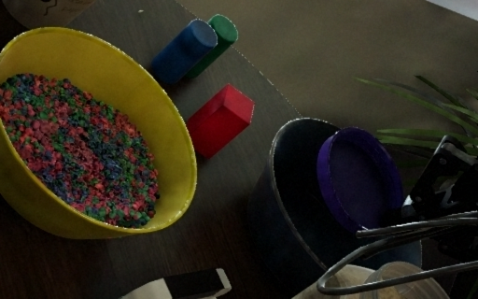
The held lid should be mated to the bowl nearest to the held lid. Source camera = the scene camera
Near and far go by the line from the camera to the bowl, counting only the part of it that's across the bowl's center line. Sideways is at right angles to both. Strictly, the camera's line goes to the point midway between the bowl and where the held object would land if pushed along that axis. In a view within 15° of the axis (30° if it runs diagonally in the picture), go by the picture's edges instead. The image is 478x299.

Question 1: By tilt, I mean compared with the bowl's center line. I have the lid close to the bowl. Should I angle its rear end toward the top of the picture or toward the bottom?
Top

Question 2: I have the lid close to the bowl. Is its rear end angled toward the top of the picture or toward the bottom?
Bottom

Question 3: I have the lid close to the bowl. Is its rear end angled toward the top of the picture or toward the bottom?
Bottom

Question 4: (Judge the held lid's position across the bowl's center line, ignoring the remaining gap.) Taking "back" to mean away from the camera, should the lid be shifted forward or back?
forward

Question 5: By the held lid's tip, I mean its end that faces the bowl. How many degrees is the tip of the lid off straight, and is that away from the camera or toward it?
5°, away from the camera

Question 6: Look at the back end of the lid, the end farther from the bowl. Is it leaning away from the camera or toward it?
Toward it

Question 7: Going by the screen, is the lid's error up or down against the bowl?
The error is up on the screen.

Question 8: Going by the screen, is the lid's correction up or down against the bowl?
The correction is down on the screen.

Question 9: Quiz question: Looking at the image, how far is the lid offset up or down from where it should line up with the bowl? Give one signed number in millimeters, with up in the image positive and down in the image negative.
+11 mm
